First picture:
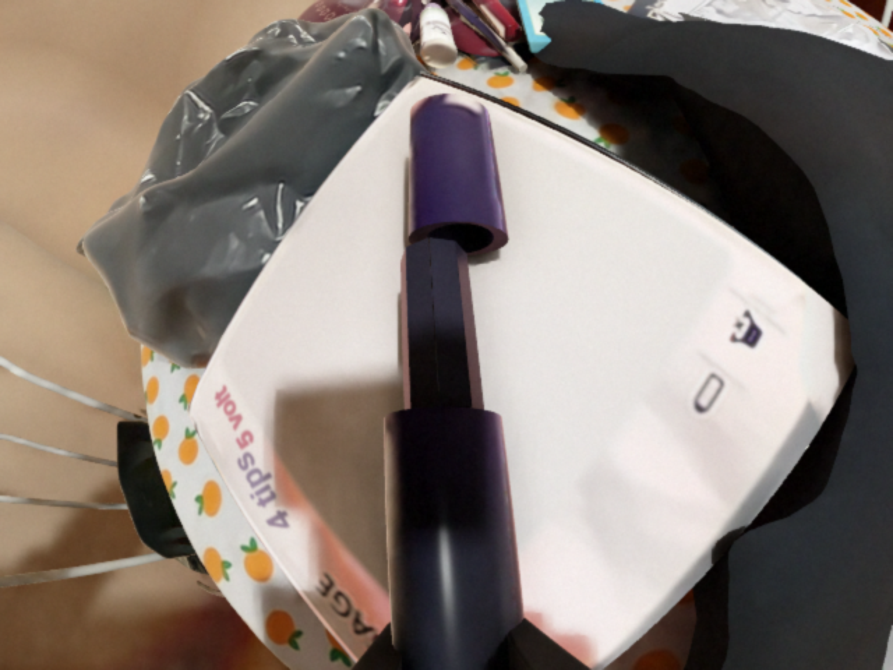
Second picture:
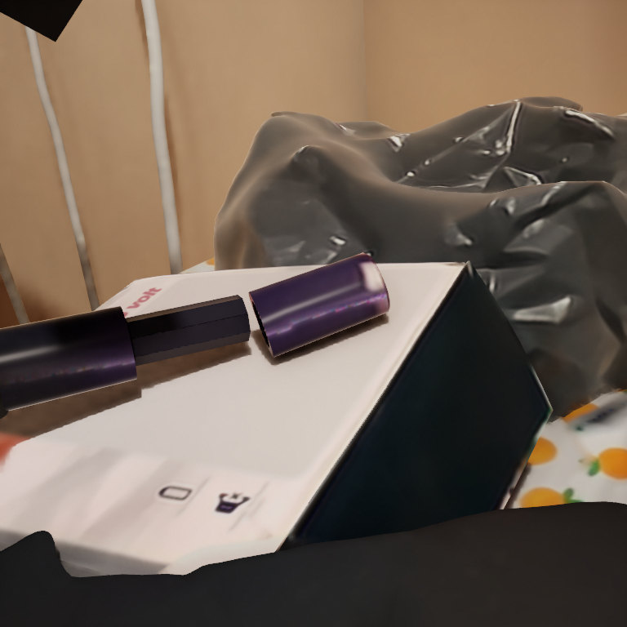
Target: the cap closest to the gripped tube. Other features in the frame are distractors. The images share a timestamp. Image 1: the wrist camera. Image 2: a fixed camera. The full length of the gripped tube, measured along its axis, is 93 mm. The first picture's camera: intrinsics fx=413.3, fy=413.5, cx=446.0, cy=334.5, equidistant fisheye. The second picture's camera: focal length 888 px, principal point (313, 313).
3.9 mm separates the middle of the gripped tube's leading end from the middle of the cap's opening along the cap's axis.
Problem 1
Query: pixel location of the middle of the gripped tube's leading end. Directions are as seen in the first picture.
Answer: (433, 258)

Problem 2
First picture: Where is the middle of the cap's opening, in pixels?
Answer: (459, 239)

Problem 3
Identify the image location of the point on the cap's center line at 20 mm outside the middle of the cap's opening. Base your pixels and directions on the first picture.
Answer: (465, 332)

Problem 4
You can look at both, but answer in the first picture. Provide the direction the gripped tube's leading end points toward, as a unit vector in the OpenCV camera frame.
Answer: [-0.07, -0.90, 0.43]

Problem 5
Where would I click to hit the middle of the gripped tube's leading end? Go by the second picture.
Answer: (243, 317)

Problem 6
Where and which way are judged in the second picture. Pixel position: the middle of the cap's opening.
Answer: (261, 324)

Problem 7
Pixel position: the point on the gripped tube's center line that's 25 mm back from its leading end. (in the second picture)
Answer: (158, 335)

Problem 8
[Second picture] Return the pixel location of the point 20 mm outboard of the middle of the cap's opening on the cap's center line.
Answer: (194, 348)

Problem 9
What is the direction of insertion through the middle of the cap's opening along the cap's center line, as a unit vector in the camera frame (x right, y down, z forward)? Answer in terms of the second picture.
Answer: [0.93, -0.34, 0.14]

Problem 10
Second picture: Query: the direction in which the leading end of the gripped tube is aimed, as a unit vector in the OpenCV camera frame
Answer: [0.93, -0.20, 0.30]

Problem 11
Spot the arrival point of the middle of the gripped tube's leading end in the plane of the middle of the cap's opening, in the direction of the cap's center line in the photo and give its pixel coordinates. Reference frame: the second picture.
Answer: (255, 313)

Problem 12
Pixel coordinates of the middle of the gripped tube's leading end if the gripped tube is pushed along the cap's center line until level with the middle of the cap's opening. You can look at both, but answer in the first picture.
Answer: (432, 241)

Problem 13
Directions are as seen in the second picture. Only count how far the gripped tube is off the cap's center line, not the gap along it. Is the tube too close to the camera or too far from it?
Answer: Too far

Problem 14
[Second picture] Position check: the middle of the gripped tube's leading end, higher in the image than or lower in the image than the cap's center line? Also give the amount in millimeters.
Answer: 3.6 mm higher

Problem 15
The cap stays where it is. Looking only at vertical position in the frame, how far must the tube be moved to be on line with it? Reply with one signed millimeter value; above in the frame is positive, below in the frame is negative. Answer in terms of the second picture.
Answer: -3.6 mm

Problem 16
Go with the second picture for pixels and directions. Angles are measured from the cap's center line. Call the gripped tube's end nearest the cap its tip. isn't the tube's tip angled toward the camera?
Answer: no
